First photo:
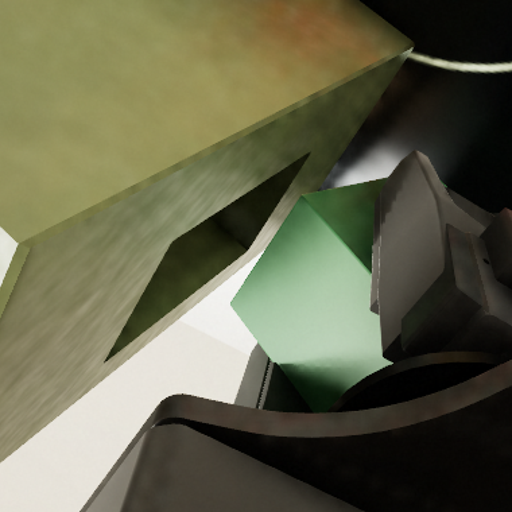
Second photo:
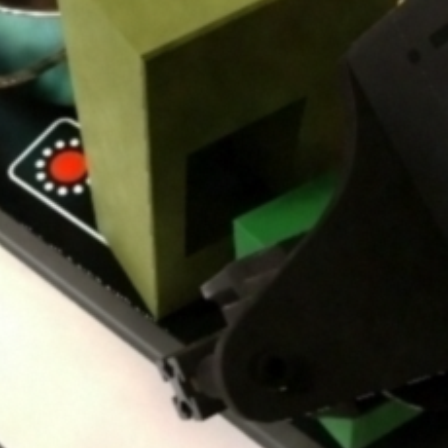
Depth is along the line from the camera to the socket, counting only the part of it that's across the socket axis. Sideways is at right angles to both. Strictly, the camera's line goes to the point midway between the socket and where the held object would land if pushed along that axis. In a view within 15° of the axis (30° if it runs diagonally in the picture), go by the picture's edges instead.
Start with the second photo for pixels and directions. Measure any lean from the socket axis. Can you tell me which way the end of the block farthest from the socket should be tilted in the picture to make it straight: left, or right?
Left
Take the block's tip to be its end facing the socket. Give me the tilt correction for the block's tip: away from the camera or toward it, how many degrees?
Toward the camera, 14.1°
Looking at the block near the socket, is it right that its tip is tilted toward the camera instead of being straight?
No
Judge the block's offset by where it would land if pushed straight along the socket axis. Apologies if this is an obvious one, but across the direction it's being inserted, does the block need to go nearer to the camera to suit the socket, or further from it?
nearer
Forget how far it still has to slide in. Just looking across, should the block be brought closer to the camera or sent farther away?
closer
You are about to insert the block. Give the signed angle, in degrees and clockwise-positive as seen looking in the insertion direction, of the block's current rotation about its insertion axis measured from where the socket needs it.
+2.9°
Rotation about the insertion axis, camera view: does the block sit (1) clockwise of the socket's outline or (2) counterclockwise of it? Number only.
1
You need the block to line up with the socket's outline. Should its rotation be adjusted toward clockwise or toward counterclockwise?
It should be adjusted toward counterclockwise.
